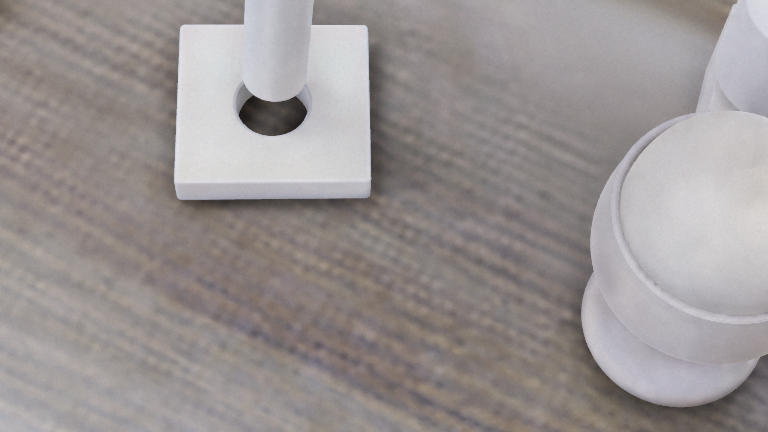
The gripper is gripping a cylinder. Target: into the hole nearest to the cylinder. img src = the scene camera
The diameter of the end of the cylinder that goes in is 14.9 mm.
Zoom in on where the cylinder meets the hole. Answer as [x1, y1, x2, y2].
[210, 0, 410, 200]
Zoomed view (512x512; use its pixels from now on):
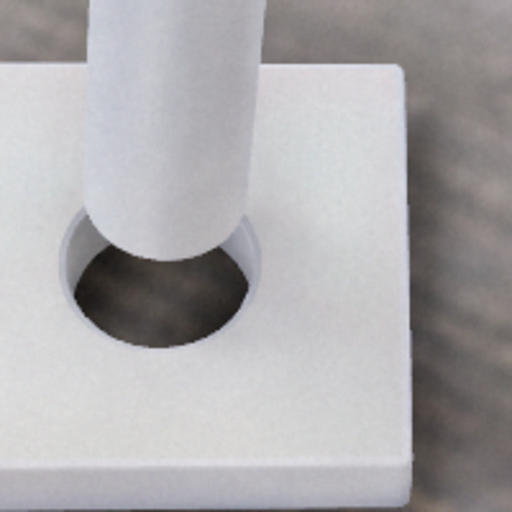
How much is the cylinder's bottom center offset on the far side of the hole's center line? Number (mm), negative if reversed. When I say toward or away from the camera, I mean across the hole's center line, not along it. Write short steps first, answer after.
Bottom at (165, 193), hole at (160, 263)
Gap along the axis ≈ 9.1 mm
Pushed straight in, it lands at (168, 243)
Its miss has a component of 19.2 px away from the camera
Scale that way ≈ 9.45 px/mm
Offset = 19.2 / 9.45 = 2.0 mm
Answer: 2.0
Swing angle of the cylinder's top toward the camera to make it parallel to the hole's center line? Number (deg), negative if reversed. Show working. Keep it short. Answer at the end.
If it were straight, the cylinder would be seen about 30° from end-on
It's seen about 35° from end-on
Its top leans 35 - 30 = 5° away from the camera, so its bottom points toward the camera
Answer: 5
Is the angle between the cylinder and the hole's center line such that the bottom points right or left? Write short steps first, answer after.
Bottom at (165, 193)
20 mm back along its center line: (170, 61)
If it were straight, that would be at (159, 76)
The difference has a component of 11.2 px right
At about 11.62 px/mm, that's 11.2 / 11.62 = 1.0 mm
Its top leans asin(1.0 / 20) = 3° that way, so its bottom points left
Answer: left
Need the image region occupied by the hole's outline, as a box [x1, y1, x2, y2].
[66, 182, 253, 345]
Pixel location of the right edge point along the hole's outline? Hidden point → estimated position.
(254, 258)
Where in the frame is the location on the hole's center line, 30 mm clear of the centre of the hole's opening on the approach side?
(151, 90)
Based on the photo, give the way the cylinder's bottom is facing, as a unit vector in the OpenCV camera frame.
[-0.08, 0.50, 0.86]
